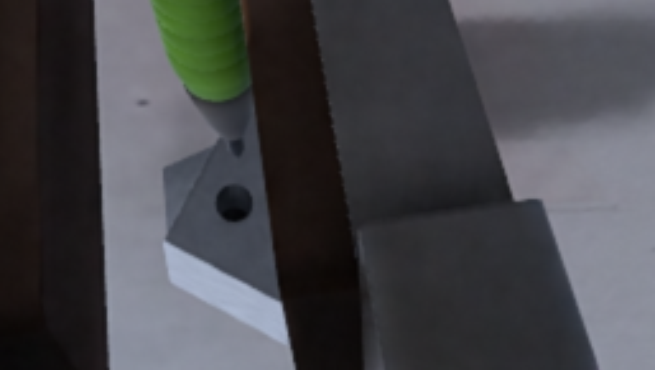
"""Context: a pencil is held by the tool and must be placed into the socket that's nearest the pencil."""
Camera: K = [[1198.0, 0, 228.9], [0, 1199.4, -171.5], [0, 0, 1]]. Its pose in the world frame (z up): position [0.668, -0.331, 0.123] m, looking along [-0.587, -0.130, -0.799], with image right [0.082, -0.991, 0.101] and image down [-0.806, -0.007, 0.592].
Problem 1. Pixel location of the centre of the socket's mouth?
(234, 203)
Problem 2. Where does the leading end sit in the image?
(238, 157)
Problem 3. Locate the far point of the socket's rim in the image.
(233, 184)
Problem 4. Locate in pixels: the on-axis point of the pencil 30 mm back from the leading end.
(212, 29)
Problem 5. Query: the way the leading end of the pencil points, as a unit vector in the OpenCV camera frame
[0.09, 0.62, 0.78]
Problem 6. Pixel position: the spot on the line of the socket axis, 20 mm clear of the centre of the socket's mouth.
(233, 152)
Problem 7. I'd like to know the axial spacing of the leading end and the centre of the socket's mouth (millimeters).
25.4 mm
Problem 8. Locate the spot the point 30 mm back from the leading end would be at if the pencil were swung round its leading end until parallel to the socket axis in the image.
(238, 51)
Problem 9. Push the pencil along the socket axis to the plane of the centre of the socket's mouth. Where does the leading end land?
(239, 221)
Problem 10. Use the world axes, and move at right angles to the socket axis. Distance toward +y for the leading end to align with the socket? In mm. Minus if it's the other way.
0.5
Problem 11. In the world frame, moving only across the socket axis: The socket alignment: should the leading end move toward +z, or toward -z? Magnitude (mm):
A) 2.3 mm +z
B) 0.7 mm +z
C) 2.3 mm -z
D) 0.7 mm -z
C
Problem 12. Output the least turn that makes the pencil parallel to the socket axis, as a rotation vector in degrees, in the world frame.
[2, -5, -4]
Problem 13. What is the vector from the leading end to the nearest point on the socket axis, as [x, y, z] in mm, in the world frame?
[0.7, 0.5, -2.3]
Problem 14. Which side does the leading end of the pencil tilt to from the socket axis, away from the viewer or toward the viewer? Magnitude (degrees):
toward, 4 deg
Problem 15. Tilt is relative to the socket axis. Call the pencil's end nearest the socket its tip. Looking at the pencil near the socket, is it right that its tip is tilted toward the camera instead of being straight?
Yes
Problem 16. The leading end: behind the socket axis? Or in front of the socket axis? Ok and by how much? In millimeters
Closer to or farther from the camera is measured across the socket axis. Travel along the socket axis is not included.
in front, 2.4 mm
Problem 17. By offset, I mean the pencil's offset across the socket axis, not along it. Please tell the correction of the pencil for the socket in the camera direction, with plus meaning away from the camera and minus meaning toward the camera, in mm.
+2.4 mm
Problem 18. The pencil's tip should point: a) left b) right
a
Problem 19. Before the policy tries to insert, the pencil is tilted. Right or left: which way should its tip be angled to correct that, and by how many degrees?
Left, 5 degrees
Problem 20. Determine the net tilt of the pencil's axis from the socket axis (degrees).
6 deg
